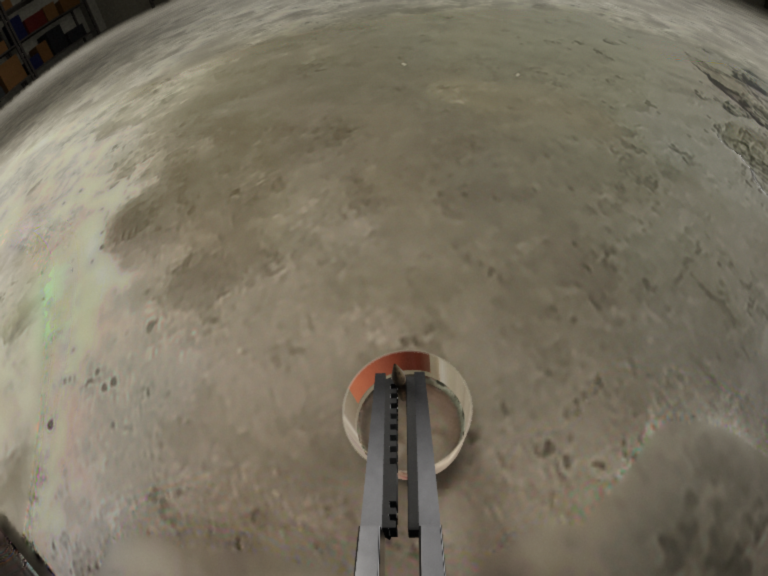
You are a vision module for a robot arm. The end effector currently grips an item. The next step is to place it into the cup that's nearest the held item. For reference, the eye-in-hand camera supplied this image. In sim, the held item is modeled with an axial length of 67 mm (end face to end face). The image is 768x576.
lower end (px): (404, 396)
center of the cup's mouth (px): (406, 407)
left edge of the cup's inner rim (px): (344, 423)
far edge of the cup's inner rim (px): (391, 353)
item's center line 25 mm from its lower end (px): (402, 388)
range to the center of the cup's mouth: 17.4 cm
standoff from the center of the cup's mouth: 1.4 mm
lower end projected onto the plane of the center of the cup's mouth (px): (404, 397)
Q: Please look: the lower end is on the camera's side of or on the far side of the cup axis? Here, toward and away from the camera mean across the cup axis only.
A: far side
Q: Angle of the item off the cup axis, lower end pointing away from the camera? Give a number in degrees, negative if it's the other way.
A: 12
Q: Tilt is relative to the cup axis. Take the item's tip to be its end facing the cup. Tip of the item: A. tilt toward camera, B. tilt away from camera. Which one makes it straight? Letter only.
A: A
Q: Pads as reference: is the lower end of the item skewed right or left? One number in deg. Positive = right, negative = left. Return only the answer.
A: 1
